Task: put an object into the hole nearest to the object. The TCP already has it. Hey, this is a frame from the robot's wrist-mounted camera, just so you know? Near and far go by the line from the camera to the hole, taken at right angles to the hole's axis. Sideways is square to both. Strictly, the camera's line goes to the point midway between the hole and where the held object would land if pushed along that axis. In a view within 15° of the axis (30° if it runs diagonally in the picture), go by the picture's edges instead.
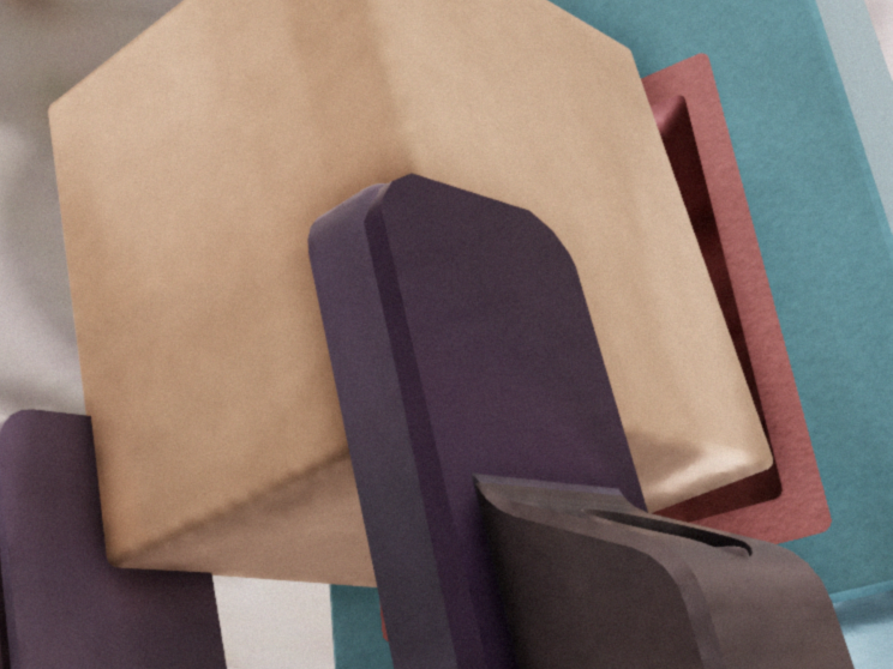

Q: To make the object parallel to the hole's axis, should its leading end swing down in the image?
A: yes
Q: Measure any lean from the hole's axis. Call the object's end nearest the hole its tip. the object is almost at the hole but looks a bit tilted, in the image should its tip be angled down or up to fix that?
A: its tip should be angled down.
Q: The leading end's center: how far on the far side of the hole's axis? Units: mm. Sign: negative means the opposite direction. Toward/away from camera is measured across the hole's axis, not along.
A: -1.9
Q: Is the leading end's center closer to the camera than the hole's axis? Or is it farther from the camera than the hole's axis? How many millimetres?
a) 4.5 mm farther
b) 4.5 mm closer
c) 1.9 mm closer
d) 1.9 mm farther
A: c
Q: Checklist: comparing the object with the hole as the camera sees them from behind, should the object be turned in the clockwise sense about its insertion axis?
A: Yes
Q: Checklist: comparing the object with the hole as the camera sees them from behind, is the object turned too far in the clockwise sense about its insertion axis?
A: No
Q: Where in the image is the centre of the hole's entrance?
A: x=548, y=340
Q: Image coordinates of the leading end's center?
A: x=535, y=322
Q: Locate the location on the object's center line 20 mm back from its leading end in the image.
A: x=423, y=287
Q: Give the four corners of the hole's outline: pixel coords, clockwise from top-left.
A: x=372, y=224, x=683, y=92, x=784, y=496, x=408, y=598
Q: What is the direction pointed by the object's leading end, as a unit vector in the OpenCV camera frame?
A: [0.69, 0.21, 0.69]
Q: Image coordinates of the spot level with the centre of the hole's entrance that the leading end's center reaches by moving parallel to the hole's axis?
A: x=563, y=344
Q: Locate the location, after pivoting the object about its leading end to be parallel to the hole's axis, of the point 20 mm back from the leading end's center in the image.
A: x=442, y=247
